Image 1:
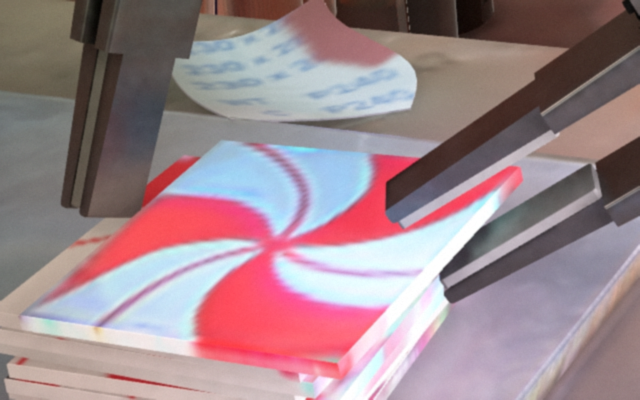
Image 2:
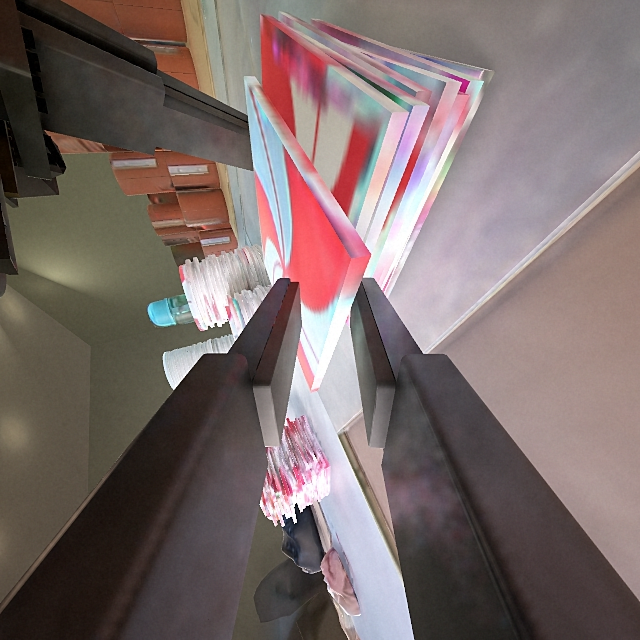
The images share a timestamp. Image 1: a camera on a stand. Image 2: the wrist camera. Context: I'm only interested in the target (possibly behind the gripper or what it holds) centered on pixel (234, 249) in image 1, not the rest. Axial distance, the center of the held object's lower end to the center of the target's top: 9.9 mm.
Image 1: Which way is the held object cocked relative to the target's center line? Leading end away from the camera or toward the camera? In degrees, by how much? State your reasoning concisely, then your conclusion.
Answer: If it were straight, the held object would be seen about 62° from end-on
It's seen about 62° from end-on
Its tail end leans 62 - 62 = 0°
=> 0°
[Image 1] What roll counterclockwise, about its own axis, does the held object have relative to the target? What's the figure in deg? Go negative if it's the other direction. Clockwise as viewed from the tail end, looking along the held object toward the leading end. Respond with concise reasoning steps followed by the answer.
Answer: Across its leading end, its midline runs from [129, 236] to [438, 273]
Matched to the target, that would run from [126, 238] to [440, 271]
So it's rolled about 1° clockwise
=> -1
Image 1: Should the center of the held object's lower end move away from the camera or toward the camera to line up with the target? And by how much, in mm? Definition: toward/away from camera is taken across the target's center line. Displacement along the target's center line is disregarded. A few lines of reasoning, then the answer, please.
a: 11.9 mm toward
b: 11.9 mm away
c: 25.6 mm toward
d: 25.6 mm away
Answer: Image 1: leading end at [276, 254], target at [234, 249]
Image 2: leading end at [291, 260], target at [294, 200]
Let g be the gap along the axis, d the offset away from image 1's camera, and s the offset to the right in image 1
s ≈ 11.1 mm
In image 1 it looks -3.1 mm out along the axis: 0.89 g + 0.46 d = -3.1
In image 2 it looks 25.0 mm across the axis (down is positive): -1.0 d - 0.05 s = 25.0
Solving: g = 9.7 mm, d = -25.6 mm
=> d
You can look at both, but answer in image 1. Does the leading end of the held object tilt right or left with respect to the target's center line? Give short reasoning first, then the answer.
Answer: Leading end at [276, 254]
10 mm back along its center line: [268, 222]
If it were straight, that would be at [271, 221]
The difference has a component of 2.7 px left
At about 3.74 px/mm, that's 2.7 / 3.74 = 0.7 mm
Its tail end leans asin(0.7 / 10) = 4° that way, so its leading end points right
=> Right
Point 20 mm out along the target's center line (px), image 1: [224, 186]
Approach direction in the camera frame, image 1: [0.13, 0.89, 0.45]
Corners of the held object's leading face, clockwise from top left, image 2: [255, 76], [371, 254], [318, 390], [269, 261]
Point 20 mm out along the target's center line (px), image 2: [253, 204]
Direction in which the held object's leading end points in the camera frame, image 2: [0.93, -0.25, 0.28]
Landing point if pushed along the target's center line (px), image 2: [311, 256]
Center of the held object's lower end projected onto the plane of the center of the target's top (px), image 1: [281, 286]
